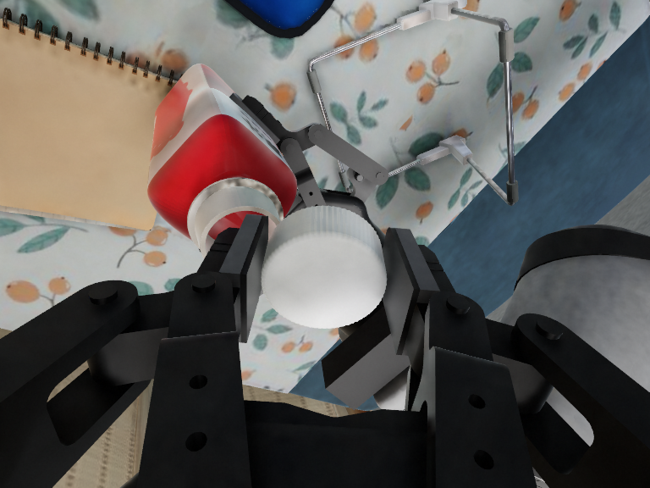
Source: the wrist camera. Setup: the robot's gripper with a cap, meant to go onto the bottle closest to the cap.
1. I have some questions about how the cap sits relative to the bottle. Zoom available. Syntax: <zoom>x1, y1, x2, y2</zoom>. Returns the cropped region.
<zoom>130, 70, 460, 400</zoom>
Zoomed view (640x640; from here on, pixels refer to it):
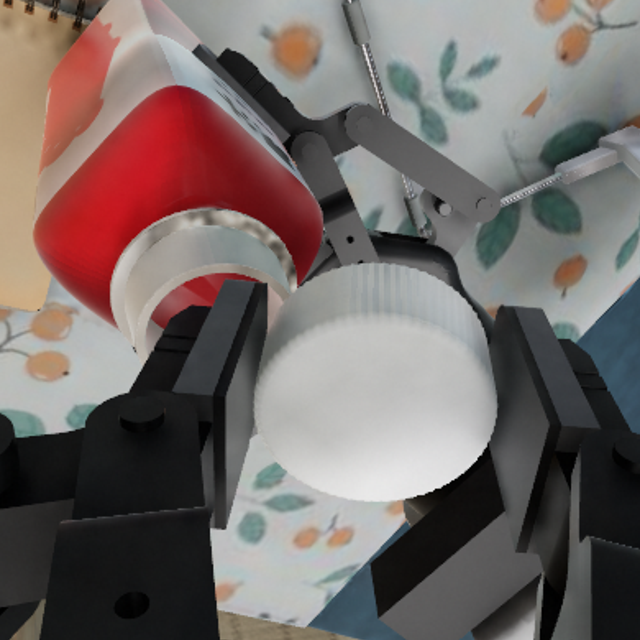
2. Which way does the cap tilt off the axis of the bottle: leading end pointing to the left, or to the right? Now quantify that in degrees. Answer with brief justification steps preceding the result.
Leading end at (376, 360)
10 mm back along its center line: (375, 394)
If it were straight, that would be at (395, 393)
The difference has a component of 19.3 px to the left
At about 5.79 px/mm, that's 19.3 / 5.79 = 3.3 mm
Its tail end leans asin(3.3 / 10) = 19° that way, so its leading end points to the right
Final answer: right, 19 deg
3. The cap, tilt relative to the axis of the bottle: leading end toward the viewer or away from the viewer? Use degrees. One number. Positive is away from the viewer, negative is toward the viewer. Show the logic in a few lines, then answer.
If it were straight, the cap would be seen about 42° from end-on
It's seen about 36° from end-on
Its tail end leans 42 - 36 = 6° toward the viewer, so its leading end points away from the viewer
Final answer: 6
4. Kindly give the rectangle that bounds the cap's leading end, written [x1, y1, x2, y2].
[264, 261, 487, 442]
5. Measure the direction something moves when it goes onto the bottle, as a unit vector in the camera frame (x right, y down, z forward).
[-0.34, -0.55, 0.76]
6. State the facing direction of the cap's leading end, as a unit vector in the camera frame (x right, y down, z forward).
[0.01, -0.57, 0.82]
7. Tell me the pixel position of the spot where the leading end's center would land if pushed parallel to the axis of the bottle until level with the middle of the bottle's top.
(336, 293)
